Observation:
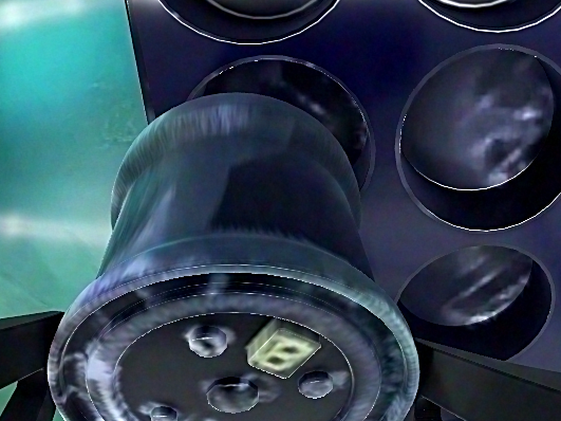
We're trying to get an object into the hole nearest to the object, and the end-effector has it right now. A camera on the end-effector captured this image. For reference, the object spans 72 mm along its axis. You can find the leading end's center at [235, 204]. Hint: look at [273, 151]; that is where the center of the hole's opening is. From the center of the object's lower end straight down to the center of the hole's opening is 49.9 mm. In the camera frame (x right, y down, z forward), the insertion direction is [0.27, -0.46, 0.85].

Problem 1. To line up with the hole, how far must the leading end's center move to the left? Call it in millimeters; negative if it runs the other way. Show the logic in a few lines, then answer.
Leading end at [235, 204], hole at [273, 151]
Gap along the axis ≈ 49.9 mm
Pushed straight in, it lands at [261, 140]
Its miss has a component of 15.0 px to the left
Scale that way ≈ 2.66 px/mm
Offset = 15.0 / 2.66 = 5.6 mm
Final answer: -5.6
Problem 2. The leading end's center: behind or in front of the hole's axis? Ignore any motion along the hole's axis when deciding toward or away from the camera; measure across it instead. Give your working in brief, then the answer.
Leading end at [235, 204], hole at [273, 151]
Gap along the axis ≈ 49.9 mm
Pushed straight in, it lands at [261, 140]
Its miss has a component of 6.4 px toward the viewer
Scale that way ≈ 2.43 px/mm
Offset = 6.4 / 2.43 = 2.6 mm
Final answer: in front
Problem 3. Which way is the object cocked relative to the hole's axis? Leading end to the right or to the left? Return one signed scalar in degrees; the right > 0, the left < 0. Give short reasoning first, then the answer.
Leading end at [235, 204]
50 mm back along its center line: [234, 326]
If it were straight, that would be at [191, 312]
The difference has a component of 45.4 px to the right
At about 4.57 px/mm, that's 45.4 / 4.57 = 9.9 mm
Its rear end leans asin(9.9 / 50) = 11° that way, so its leading end points to the left
Final answer: -11
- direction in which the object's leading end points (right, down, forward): [0.08, -0.52, 0.85]
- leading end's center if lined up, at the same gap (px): [251, 217]
